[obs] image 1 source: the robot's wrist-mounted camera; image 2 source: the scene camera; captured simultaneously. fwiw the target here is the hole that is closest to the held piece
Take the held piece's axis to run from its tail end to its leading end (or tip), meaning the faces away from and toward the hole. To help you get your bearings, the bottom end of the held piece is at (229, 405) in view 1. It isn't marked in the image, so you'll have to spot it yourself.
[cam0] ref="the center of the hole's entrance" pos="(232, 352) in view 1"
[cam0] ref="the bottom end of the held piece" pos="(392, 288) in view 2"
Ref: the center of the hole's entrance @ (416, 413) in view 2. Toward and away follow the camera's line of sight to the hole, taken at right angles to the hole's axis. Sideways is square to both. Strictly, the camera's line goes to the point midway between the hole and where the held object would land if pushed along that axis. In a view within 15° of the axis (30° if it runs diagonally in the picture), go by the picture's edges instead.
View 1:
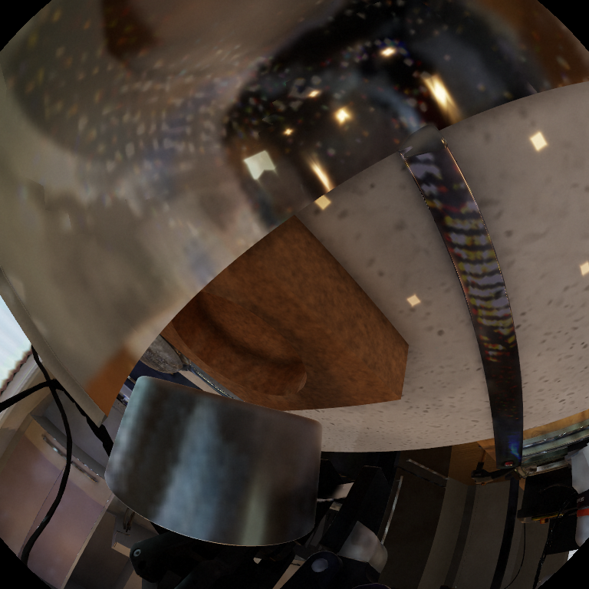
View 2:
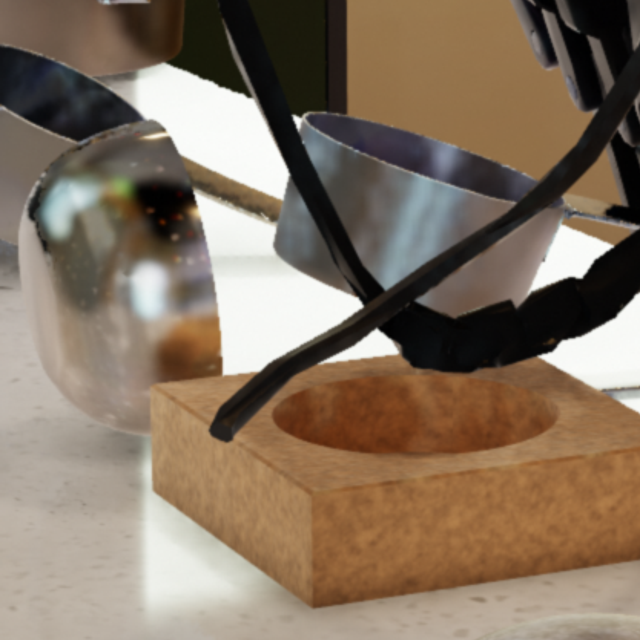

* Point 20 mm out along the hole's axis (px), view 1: (203, 397)
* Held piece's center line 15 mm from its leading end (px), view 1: (217, 457)
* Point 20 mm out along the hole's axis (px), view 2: (416, 316)
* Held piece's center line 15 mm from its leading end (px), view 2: (415, 218)
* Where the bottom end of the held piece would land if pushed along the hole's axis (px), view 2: (393, 390)
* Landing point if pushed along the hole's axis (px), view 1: (262, 347)

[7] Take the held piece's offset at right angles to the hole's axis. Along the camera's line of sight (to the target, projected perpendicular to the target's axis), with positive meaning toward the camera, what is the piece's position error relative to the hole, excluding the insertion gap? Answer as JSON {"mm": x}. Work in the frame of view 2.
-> {"mm": -16.5}

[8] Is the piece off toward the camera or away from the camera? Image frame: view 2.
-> away from the camera

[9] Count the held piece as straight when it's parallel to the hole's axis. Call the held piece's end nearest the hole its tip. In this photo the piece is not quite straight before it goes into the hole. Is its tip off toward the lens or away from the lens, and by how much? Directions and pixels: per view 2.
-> Toward the lens, 4.5°

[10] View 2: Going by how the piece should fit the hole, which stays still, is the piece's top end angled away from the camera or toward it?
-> The top end is angled 4.5 degrees away from the camera.

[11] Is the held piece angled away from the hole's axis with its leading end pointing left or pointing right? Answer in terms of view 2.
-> Left

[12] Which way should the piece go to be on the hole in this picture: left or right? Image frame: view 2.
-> right

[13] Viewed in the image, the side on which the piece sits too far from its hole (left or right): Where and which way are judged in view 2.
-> Left

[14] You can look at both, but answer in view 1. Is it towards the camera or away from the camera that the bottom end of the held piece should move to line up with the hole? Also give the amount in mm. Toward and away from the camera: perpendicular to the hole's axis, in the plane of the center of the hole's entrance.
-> 15.3 mm away

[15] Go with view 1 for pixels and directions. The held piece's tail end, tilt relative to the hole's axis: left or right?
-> Right

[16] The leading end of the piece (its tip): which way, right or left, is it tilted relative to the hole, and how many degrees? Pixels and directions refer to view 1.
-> Left, 16.3°
